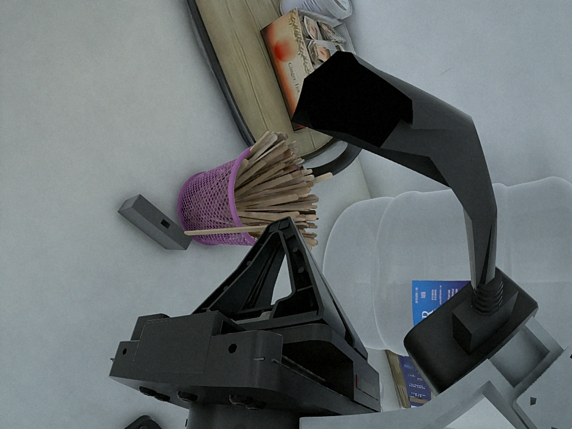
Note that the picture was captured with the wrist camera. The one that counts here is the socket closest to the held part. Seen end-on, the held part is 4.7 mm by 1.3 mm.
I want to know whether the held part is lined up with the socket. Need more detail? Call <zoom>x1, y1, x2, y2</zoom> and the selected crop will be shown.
<zoom>130, 180, 230, 280</zoom>
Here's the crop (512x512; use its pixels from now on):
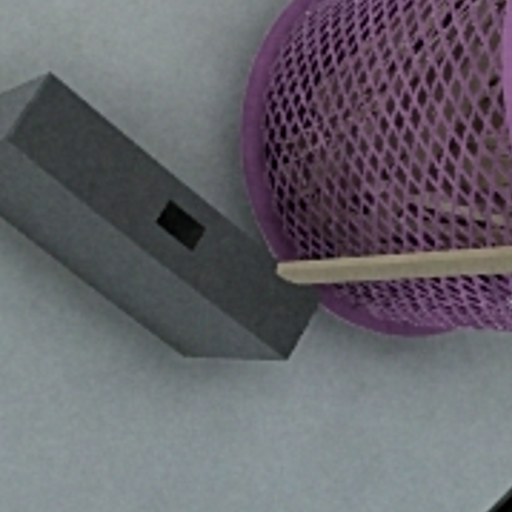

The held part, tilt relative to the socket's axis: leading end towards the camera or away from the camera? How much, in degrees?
7 degrees towards

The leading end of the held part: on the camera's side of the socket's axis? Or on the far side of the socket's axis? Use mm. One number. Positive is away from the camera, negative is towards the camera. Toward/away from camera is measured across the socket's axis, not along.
5.8

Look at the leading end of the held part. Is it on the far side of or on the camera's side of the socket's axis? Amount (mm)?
5.8 mm to the far side

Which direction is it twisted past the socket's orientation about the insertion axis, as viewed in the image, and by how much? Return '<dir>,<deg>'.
counterclockwise,10

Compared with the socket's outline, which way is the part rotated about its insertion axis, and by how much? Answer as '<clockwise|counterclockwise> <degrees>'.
counterclockwise 10

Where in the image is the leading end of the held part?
(284, 273)

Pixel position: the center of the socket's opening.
(181, 225)

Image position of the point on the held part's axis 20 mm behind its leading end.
(364, 268)

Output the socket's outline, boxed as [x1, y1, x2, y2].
[155, 199, 206, 252]

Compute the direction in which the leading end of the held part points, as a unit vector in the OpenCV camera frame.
[-0.81, 0.08, 0.58]

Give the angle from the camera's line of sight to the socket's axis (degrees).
24

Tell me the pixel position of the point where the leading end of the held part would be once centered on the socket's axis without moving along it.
(244, 216)

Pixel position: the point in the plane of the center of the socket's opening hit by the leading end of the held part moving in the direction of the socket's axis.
(218, 278)
